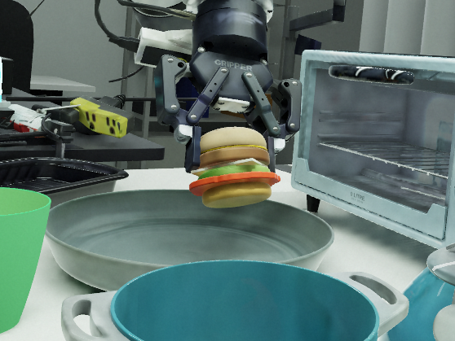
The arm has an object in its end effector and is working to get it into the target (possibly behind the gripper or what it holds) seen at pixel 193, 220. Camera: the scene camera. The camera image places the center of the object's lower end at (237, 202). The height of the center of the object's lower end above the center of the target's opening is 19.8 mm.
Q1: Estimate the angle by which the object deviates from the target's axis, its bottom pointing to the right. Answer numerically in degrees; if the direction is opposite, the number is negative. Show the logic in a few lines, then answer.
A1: Bottom at (237, 202)
50 mm back along its center line: (231, 147)
If it were straight, that would be at (242, 146)
The difference has a component of 10.1 px to the left
At about 1.13 px/mm, that's 10.1 / 1.13 = 8.9 mm
Its rear end leans asin(8.9 / 50) = 10° that way, so its bottom points to the right
Answer: 10
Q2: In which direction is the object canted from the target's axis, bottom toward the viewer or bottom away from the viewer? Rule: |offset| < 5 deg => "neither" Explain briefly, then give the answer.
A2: If it were straight, the object would be seen about 77° from end-on
It's seen about 99° from end-on
Its rear end leans 99 - 77 = 22° away from the viewer, so its bottom points toward the viewer
Answer: Toward
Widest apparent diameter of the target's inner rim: 288 px
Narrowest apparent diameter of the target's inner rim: 76 px
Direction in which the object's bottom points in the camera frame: [0.14, 0.95, -0.29]
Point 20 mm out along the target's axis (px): (195, 198)
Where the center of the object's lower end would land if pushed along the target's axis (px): (235, 224)
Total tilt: 25 deg
